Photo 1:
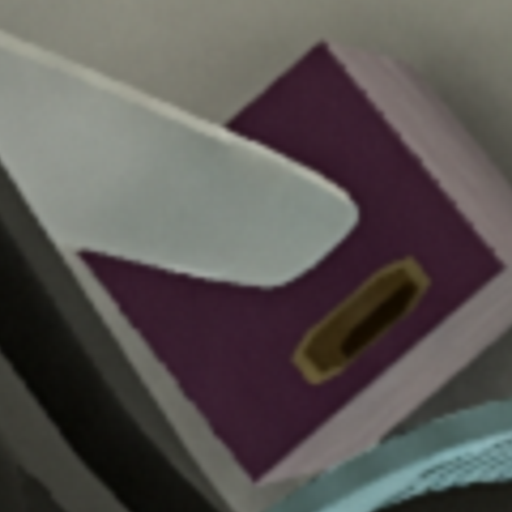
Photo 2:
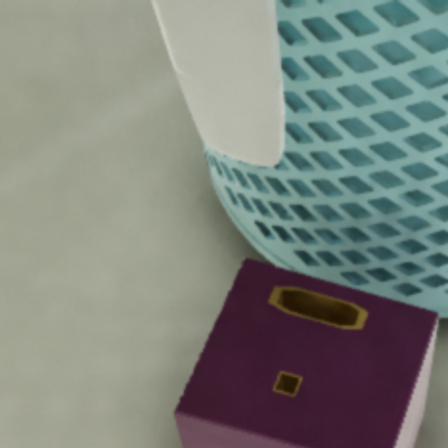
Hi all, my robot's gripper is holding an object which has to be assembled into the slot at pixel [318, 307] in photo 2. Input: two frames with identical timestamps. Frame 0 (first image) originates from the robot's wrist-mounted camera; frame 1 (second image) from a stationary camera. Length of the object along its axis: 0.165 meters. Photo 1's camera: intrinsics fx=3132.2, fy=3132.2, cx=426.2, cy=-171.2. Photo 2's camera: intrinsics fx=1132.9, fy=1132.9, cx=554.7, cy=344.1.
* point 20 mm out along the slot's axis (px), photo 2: (316, 226)
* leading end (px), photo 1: (320, 244)
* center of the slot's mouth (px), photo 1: (361, 320)
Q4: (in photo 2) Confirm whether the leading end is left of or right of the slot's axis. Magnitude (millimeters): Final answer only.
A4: 7.9 mm left
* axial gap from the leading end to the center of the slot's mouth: 32.7 mm
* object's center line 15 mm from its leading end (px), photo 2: (229, 86)
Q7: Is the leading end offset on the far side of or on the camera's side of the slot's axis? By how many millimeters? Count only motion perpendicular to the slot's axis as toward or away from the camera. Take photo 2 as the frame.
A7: 1.5 mm to the far side
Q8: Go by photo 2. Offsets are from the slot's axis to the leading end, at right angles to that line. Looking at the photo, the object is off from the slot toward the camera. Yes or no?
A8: No
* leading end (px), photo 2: (246, 155)
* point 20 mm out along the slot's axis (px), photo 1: (300, 324)
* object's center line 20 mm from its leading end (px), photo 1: (214, 205)
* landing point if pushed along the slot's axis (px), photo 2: (260, 301)
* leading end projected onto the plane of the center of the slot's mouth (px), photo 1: (418, 247)
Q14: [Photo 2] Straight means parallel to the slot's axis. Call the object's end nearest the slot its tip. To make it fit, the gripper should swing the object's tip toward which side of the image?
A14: Left
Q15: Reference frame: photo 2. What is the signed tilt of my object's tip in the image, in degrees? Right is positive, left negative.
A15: 3°
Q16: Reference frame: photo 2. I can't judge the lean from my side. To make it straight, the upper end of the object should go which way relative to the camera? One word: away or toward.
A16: away
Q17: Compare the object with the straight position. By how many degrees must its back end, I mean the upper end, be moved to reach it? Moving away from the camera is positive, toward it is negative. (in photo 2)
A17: +10°
